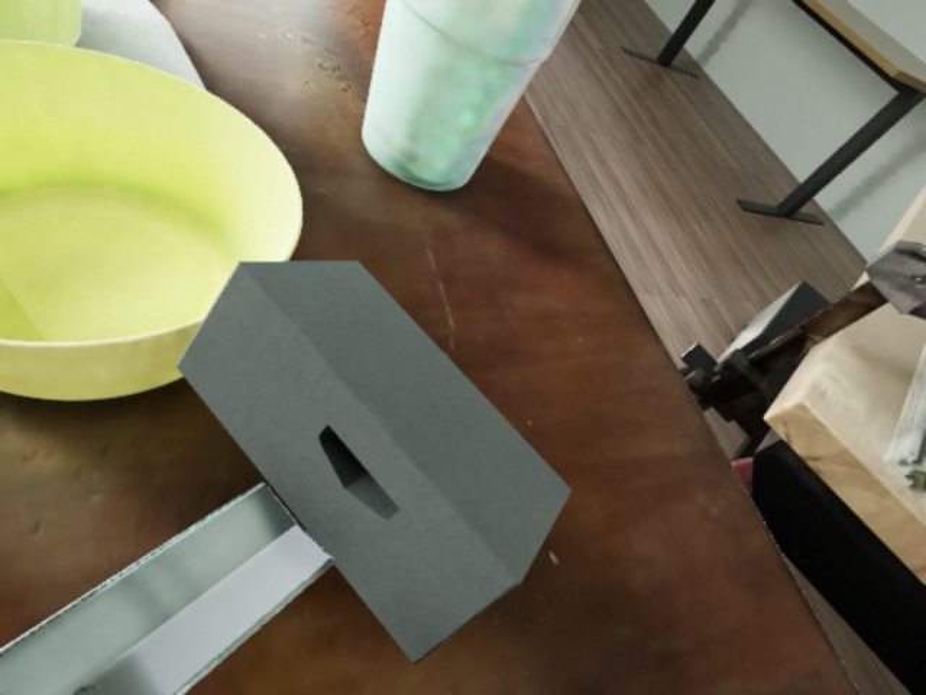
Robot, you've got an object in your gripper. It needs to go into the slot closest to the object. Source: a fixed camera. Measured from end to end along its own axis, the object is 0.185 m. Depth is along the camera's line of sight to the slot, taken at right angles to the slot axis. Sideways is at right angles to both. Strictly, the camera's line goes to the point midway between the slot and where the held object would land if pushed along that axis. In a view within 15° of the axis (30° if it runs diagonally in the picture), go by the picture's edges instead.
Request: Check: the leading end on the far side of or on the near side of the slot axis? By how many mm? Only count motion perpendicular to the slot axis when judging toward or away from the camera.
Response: 2.5 mm to the far side
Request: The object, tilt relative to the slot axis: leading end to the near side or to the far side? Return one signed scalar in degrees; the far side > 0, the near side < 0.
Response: 11
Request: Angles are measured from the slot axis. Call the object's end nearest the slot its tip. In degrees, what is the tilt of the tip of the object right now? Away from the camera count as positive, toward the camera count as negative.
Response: +11°
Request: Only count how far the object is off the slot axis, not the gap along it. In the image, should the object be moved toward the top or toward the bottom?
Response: Top
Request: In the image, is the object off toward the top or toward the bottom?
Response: Bottom
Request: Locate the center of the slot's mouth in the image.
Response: [354, 477]
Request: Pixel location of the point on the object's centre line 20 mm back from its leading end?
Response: [216, 584]
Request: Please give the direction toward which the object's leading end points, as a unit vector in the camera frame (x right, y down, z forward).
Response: [0.23, -0.09, 0.97]
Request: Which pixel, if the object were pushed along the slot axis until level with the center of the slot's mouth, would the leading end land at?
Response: [349, 489]
